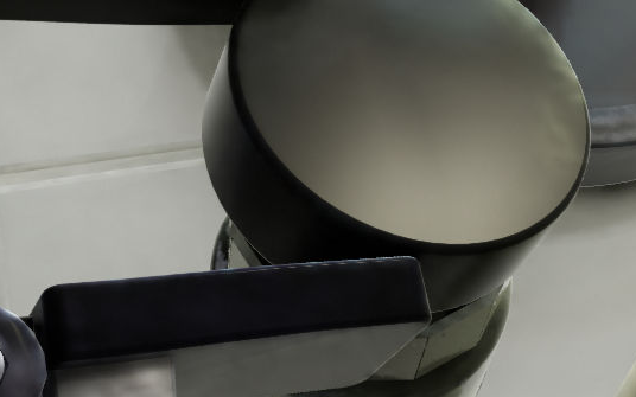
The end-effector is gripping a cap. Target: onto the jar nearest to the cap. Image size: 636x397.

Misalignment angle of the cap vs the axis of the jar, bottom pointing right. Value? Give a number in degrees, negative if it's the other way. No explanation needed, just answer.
-10

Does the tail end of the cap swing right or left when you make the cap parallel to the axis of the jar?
Left

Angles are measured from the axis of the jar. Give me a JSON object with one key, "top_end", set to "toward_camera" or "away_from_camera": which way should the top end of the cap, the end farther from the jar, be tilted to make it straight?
{"top_end": "toward_camera"}

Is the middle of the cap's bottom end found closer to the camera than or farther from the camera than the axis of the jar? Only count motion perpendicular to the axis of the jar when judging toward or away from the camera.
Closer

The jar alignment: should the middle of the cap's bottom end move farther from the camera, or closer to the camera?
Farther

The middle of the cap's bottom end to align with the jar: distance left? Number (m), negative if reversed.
-0.002

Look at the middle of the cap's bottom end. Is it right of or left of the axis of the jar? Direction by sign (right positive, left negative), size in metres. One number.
-0.002

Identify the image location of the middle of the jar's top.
[379, 210]

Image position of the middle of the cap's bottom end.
[380, 154]

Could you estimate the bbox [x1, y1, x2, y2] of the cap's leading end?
[200, 15, 542, 315]

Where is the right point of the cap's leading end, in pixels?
[546, 213]

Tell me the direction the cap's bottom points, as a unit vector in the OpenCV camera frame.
[-0.39, 0.59, 0.71]

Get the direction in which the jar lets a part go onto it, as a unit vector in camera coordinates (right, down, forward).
[-0.21, 0.62, 0.76]

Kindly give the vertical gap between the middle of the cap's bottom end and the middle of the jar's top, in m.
0.013
